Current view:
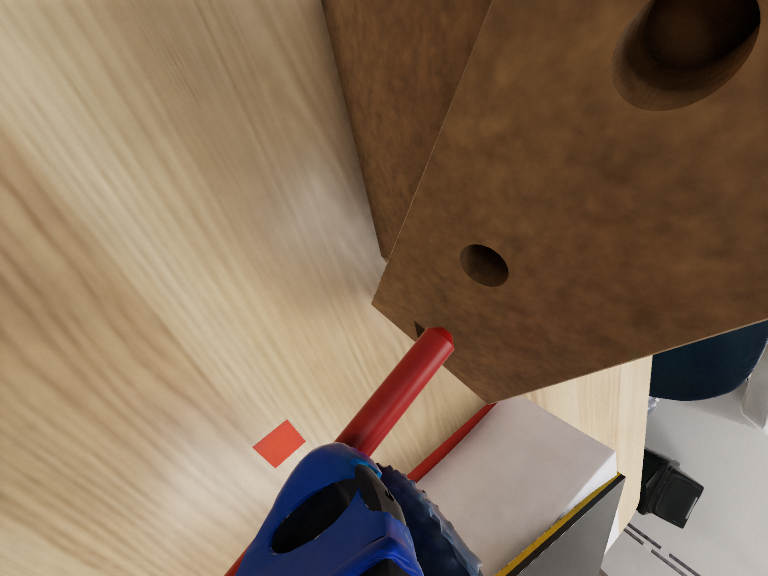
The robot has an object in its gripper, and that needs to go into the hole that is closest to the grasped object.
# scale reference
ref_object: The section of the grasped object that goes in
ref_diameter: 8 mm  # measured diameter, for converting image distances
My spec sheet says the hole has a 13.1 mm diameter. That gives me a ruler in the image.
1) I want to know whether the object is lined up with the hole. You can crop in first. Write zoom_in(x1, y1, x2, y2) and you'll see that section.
zoom_in(300, 170, 560, 430)
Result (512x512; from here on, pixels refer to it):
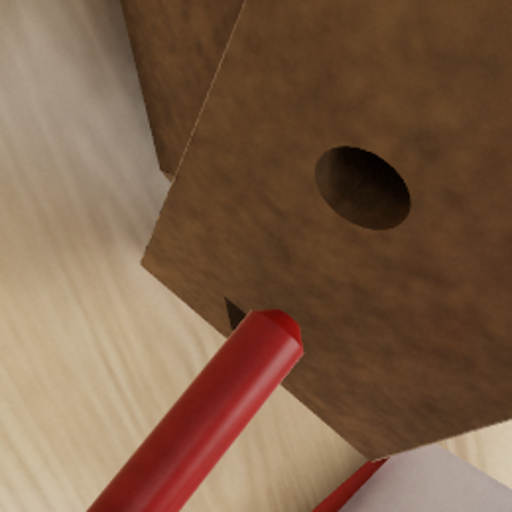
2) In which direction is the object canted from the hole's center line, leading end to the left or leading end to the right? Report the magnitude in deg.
0.6° right
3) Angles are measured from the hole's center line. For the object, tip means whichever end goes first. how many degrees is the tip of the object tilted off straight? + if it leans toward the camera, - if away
+16.0°
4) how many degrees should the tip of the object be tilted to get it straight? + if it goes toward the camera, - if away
-16.0°
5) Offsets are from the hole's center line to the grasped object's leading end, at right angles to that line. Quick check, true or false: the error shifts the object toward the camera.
False
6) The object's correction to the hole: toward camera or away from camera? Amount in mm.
Toward camera, 6.0 mm.
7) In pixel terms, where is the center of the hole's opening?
(360, 189)
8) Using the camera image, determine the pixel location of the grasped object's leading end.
(287, 318)
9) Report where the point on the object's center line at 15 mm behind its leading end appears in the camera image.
(208, 416)
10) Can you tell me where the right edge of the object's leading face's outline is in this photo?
(309, 336)
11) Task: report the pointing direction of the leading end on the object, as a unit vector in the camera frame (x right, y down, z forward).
[0.65, -0.73, 0.21]
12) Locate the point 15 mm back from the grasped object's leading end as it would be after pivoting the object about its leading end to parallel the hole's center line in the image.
(214, 412)
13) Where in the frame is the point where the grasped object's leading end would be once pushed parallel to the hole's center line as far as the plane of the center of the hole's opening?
(359, 226)
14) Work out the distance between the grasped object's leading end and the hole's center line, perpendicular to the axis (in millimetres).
6.6
